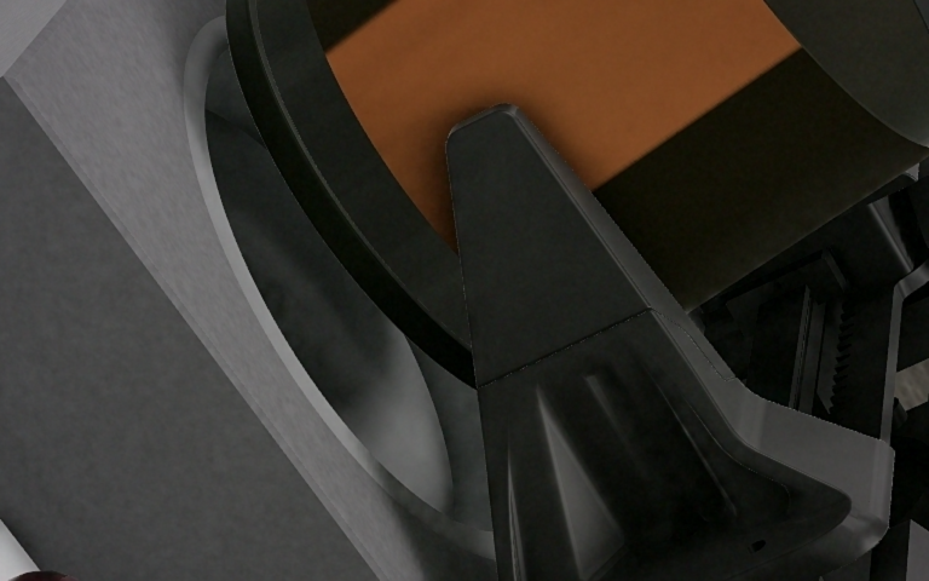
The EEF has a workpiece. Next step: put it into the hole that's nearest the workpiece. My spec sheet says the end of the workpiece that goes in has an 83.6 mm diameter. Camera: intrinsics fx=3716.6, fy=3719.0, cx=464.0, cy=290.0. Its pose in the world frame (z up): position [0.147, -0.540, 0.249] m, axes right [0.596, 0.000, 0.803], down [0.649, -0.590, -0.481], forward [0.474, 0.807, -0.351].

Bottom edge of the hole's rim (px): (525, 520)
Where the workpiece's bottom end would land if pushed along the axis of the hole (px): (346, 217)
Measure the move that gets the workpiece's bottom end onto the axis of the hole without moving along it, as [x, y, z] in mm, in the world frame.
[9.0, -7.4, 0.0]
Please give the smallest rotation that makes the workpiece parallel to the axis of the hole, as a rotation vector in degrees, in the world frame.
[2, 3, 0]
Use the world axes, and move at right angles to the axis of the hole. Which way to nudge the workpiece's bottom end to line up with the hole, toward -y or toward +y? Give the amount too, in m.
-y, 0.0074 m
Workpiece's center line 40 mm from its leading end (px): (607, 36)
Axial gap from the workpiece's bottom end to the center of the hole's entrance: 0.0114 m
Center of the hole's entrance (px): (380, 283)
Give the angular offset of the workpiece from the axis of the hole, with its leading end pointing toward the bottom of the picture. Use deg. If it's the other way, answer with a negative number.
4
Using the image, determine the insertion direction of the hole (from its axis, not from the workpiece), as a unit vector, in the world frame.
[0.00, 0.00, -1.00]
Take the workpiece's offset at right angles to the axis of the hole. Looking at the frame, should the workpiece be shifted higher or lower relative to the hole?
Lower
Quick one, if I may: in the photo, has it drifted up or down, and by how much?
Up, 11.4 mm
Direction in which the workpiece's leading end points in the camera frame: [-0.77, 0.54, 0.36]
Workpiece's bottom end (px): (404, 181)
